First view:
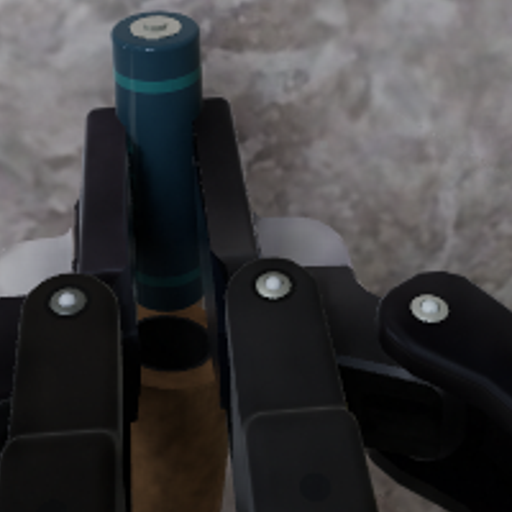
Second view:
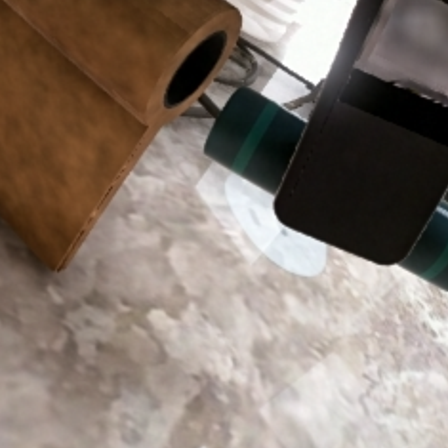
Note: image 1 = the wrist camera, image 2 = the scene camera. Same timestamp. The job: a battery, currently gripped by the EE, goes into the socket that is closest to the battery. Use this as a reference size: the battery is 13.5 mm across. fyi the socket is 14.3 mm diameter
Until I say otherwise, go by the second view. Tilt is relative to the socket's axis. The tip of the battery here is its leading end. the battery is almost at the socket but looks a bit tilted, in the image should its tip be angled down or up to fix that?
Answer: its tip should be angled up.
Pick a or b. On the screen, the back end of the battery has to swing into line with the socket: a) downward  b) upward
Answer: a
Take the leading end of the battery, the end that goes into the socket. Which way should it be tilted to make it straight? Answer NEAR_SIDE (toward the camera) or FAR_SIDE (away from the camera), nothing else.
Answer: FAR_SIDE
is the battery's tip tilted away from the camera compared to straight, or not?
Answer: no
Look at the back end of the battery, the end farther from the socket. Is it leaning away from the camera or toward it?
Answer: Away
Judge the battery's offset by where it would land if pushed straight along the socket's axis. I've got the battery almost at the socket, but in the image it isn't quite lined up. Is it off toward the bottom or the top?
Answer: bottom
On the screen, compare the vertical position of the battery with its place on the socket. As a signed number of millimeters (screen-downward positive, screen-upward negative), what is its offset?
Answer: +3.7 mm
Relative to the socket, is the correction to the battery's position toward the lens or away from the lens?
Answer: Toward the lens
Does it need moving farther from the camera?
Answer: No.
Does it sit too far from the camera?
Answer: Yes.
